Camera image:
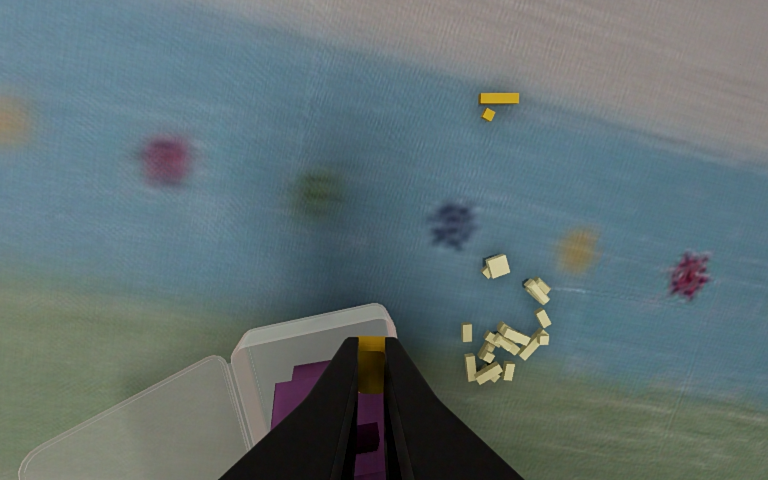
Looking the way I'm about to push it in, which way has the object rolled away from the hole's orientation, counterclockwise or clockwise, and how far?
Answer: Clockwise, 8°.
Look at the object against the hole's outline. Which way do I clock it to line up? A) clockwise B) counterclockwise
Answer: B
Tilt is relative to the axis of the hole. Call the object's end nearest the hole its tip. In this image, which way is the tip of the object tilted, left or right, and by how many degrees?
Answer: Left, 6 degrees
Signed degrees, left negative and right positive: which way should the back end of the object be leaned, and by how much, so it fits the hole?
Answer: -6°
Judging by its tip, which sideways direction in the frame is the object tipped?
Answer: Left
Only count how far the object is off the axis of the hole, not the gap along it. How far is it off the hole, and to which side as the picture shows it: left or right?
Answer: 5.8 mm to the right
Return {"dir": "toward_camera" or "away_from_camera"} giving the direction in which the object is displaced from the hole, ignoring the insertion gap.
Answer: {"dir": "away_from_camera"}
